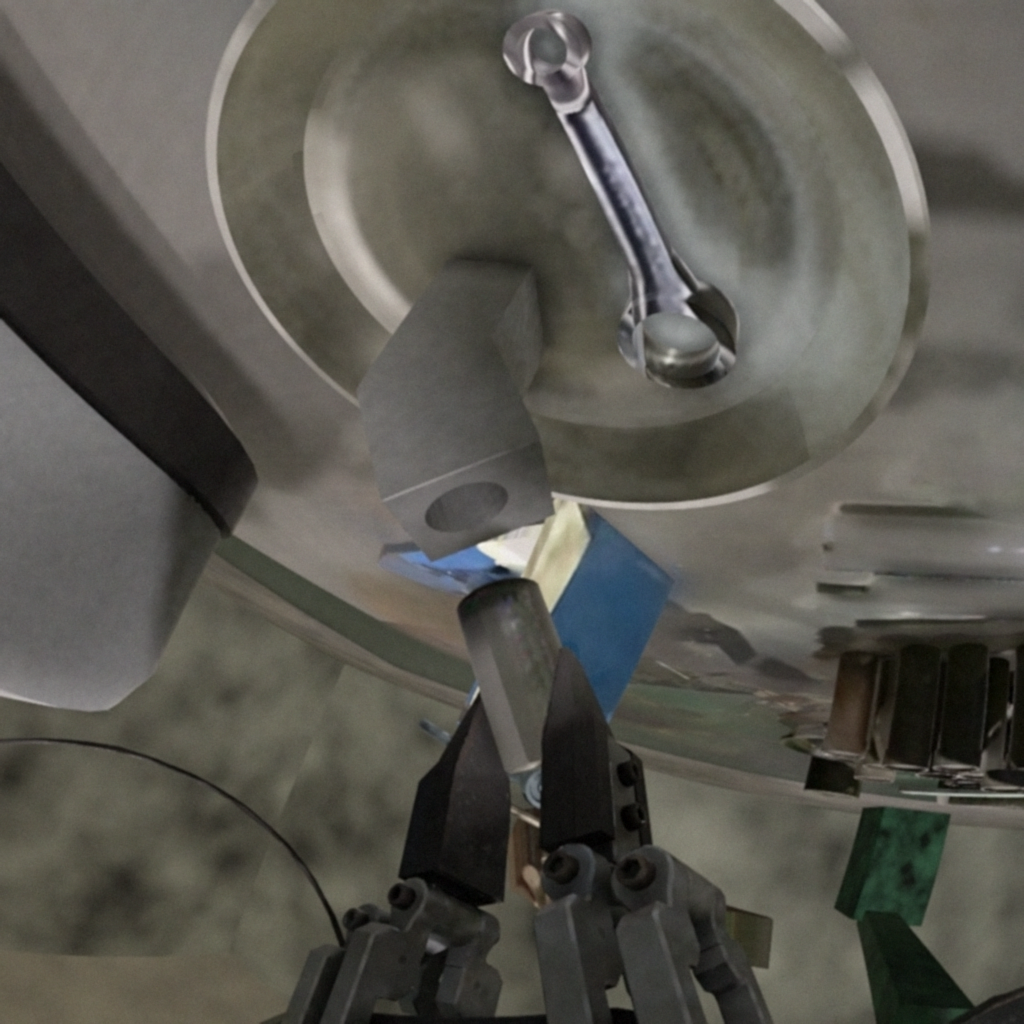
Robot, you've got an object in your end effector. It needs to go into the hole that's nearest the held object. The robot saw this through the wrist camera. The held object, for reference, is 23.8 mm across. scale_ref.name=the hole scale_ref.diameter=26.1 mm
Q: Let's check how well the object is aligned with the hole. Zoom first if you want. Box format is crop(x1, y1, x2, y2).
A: crop(220, 480, 630, 890)
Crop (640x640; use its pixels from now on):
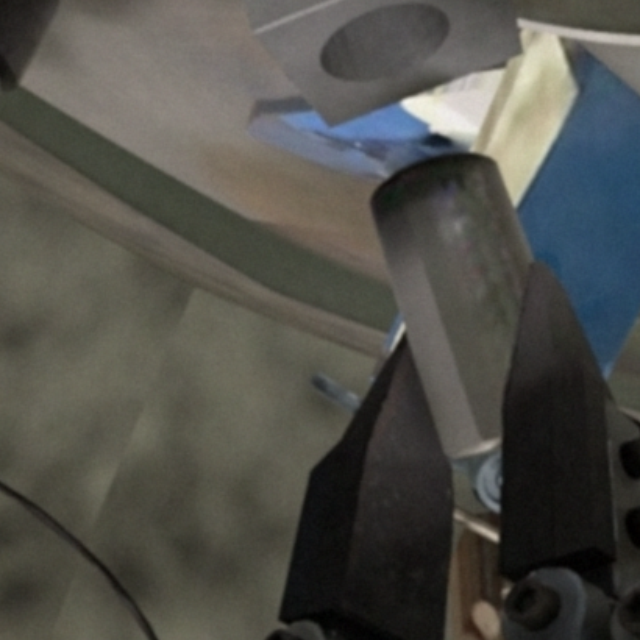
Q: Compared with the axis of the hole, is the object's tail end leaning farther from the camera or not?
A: No
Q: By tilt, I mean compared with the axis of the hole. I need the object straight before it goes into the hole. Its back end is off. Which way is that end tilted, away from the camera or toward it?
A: Toward the camera.
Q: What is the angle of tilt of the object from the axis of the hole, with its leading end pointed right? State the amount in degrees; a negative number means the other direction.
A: +1
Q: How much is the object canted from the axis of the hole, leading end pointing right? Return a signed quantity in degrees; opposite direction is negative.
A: +1
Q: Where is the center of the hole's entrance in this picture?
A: [385, 44]
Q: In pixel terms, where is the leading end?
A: [433, 183]
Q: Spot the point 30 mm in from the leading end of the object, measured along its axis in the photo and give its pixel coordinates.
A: [486, 341]
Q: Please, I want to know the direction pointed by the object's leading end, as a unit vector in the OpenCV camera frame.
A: [-0.30, -0.79, 0.54]
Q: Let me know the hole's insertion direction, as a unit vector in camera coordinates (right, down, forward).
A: [-0.33, -0.82, 0.47]
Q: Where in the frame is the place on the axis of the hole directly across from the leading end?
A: [434, 183]
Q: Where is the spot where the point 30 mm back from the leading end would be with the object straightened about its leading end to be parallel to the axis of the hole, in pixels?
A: [490, 342]
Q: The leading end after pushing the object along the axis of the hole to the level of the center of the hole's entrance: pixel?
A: [384, 44]
